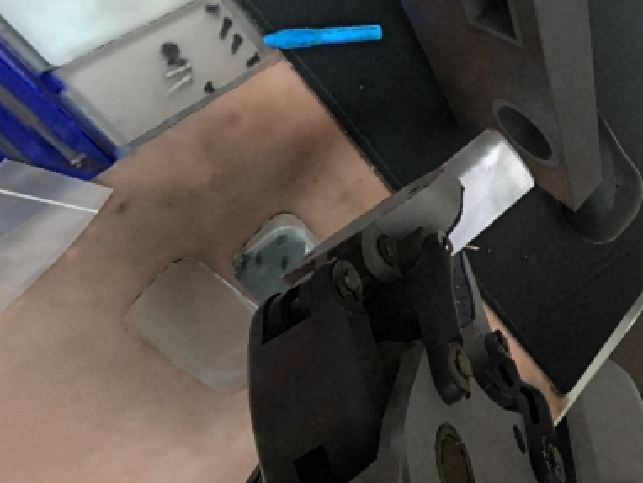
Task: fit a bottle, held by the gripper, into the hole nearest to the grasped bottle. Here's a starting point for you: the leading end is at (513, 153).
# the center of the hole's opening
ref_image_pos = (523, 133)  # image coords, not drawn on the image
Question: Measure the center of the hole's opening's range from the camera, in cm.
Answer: 18.4 cm
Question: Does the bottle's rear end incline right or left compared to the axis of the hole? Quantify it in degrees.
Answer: Left, 5°
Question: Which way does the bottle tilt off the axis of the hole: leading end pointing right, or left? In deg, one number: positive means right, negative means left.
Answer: +5
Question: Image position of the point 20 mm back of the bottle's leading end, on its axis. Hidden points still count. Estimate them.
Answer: (476, 183)
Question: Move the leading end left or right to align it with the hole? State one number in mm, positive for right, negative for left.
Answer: -3.0
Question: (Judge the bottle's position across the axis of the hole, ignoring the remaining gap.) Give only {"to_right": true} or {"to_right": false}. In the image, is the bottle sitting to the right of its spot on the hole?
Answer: {"to_right": true}
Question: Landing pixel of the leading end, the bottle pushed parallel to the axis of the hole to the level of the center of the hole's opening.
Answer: (530, 135)
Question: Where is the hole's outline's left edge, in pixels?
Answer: (498, 107)
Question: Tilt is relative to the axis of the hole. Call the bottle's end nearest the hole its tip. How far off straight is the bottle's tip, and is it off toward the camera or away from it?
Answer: 8°, toward the camera
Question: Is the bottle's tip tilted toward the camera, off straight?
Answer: Yes.
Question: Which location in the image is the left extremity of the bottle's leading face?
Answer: (492, 127)
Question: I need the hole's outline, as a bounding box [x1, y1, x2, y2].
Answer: [497, 105, 552, 160]
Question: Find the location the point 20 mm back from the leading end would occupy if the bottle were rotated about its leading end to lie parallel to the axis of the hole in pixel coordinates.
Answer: (480, 186)
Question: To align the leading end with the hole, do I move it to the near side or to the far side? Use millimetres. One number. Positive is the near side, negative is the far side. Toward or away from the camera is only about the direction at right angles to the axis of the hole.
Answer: -4.1
